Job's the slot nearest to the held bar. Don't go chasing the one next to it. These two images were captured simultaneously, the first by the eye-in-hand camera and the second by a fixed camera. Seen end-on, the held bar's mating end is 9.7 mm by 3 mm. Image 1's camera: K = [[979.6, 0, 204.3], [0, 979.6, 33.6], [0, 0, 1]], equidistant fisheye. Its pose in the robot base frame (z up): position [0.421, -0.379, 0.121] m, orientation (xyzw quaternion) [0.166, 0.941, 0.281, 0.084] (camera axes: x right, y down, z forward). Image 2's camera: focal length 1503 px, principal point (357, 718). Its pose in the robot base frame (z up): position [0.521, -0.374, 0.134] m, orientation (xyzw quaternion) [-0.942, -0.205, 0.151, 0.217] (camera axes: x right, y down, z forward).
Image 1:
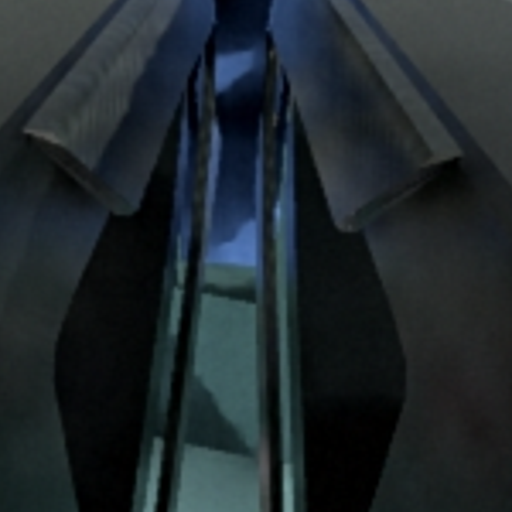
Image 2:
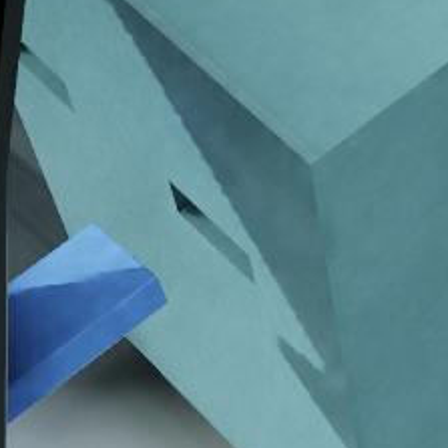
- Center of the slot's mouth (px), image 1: (221, 283)
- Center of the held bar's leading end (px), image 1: (227, 254)
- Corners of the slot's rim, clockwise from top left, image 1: (179, 262), (271, 279), (265, 305), (170, 286)
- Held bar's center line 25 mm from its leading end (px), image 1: (238, 57)
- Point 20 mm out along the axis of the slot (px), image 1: (230, 145)
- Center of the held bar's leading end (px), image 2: (131, 261)
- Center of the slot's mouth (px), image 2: (212, 233)
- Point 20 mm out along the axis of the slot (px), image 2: (16, 379)
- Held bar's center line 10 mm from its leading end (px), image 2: (31, 334)
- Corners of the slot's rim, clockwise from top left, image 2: (168, 179), (249, 255), (256, 286), (177, 211)
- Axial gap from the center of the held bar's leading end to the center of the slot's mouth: 7.2 mm
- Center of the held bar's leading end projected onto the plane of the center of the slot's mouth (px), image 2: (201, 209)
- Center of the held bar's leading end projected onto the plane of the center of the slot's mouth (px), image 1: (224, 299)
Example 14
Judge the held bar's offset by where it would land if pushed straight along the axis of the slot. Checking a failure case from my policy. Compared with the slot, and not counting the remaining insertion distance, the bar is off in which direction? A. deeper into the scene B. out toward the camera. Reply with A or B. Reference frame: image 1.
B
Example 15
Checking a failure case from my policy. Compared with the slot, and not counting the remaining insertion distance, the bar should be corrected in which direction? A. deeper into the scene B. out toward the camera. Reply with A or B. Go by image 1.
A
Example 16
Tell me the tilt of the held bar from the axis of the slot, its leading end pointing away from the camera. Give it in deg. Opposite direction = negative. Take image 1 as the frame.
1
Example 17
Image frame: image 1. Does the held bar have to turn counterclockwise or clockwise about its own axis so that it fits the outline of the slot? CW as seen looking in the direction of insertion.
Clockwise
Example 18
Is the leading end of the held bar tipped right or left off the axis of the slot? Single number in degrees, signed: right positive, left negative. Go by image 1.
1
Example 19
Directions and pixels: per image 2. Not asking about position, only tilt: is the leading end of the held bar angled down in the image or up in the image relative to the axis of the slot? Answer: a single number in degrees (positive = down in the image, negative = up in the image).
0
